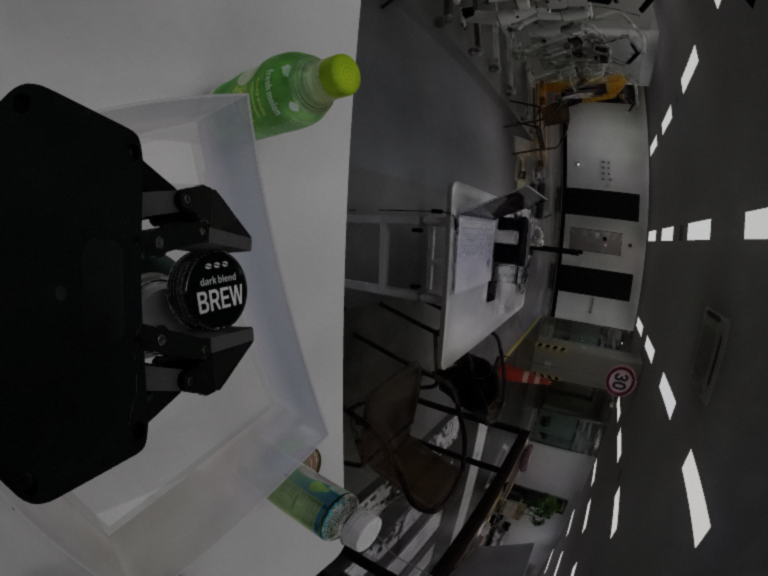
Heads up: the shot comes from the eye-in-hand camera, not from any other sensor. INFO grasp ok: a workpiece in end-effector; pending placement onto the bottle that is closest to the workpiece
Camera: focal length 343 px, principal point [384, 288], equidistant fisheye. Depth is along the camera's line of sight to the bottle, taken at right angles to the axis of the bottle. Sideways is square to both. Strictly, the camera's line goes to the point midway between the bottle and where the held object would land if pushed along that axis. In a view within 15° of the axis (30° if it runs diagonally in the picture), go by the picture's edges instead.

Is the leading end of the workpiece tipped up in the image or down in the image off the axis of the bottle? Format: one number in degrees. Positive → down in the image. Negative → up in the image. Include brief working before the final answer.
Leading end at [198, 290]
10 mm back along its center line: [209, 290]
If it were straight, that would be at [207, 293]
The difference has a component of 4.1 px up in the image
At about 2.12 px/mm, that's 4.1 / 2.12 = 1.9 mm
Its tail end leans asin(1.9 / 10) = 11° that way, so its leading end points down in the image
Answer: 11

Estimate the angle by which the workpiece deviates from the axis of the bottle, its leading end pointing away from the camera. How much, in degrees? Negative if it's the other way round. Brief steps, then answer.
Leading end at [198, 290]
10 mm back along its center line: [209, 290]
If it were straight, that would be at [207, 293]
The difference has a component of 0.5 px farther from the camera
At about 1.83 px/mm, that's 0.5 / 1.83 = 0.3 mm
Its tail end leans asin(0.3 / 10) = 2° that way, so its leading end points closer to the camera
Answer: -2

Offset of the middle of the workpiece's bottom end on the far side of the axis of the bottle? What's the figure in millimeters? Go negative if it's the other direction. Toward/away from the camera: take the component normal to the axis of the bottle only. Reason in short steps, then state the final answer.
Leading end at [198, 290], bottle at [168, 322]
Gap along the axis ≈ 7.6 mm
Pushed straight on, it lands at [192, 288]
Its miss has a component of 8.5 px farther from the camera
Scale that way ≈ 1.75 px/mm
Offset = 8.5 / 1.75 = 4.9 mm
Answer: 4.9
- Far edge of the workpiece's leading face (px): [226, 305]
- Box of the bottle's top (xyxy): [137, 288, 197, 354]
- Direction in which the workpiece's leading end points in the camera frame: [-0.89, 0.02, 0.46]
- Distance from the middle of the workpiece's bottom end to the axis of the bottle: 21.5 mm
